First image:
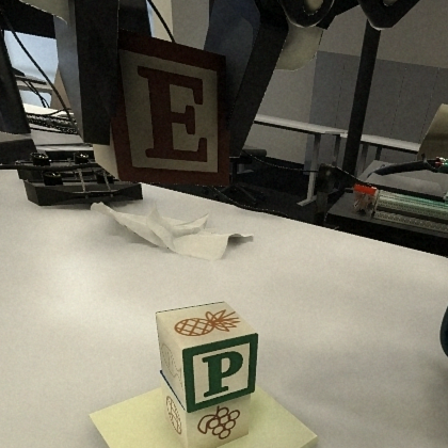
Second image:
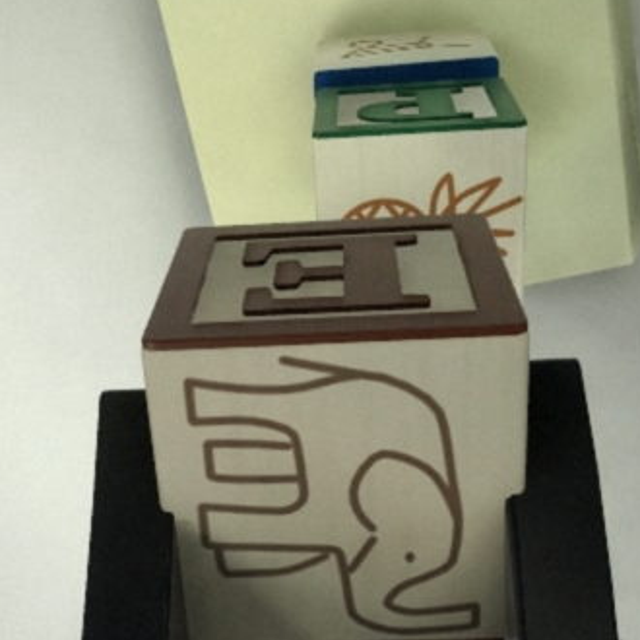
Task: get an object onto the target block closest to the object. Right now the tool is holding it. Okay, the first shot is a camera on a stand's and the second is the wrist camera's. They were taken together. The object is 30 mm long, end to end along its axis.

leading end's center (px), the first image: [161, 174]
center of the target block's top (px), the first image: [206, 322]
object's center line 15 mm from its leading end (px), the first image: [156, 113]
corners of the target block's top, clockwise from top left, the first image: [154, 311], [225, 300], [259, 333], [182, 350]
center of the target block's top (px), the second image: [420, 231]
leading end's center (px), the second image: [339, 358]
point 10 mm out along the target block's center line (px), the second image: [424, 255]
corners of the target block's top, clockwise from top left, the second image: [310, 132], [530, 119], [524, 323], [321, 332]
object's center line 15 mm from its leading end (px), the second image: [340, 423]
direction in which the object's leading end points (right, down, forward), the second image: [0.04, -0.45, 0.89]
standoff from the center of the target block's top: 50.1 mm
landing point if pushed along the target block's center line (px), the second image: [342, 210]
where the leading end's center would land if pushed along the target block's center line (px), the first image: [174, 323]

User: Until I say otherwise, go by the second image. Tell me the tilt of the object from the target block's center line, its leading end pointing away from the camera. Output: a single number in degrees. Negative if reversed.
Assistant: 1.2

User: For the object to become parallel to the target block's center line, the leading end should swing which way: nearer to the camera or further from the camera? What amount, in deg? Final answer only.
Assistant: 1.2° nearer

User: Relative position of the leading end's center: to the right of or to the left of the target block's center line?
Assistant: left

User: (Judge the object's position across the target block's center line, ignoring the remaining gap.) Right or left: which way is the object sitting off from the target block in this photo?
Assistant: left

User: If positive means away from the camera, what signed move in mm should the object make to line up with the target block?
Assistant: +4.1 mm
